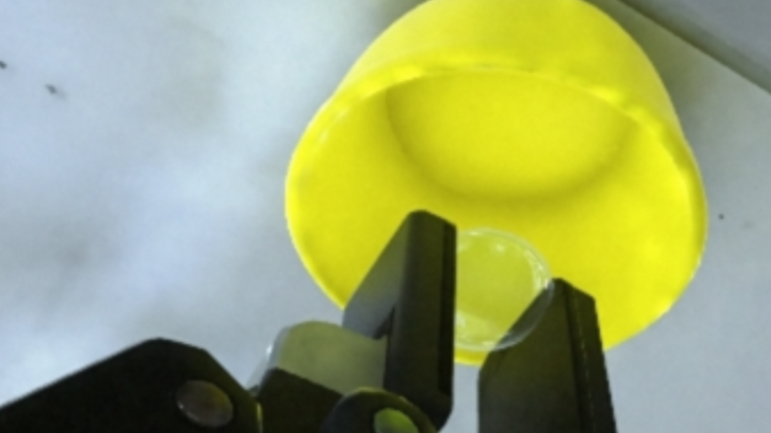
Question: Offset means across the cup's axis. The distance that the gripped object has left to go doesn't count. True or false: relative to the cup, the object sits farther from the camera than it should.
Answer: True

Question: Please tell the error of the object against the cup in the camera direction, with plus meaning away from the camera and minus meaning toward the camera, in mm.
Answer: +3.5 mm

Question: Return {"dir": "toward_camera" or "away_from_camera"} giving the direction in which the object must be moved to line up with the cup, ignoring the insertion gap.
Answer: {"dir": "toward_camera"}

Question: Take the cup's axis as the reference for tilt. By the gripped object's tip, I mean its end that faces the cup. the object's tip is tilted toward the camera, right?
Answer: no

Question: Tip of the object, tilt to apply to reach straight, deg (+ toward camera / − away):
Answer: 10°

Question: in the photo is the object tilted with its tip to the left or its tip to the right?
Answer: left

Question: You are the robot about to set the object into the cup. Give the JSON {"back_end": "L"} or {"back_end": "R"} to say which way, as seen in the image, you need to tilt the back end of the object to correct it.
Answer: {"back_end": "L"}

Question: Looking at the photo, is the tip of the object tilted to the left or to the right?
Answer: To the left.
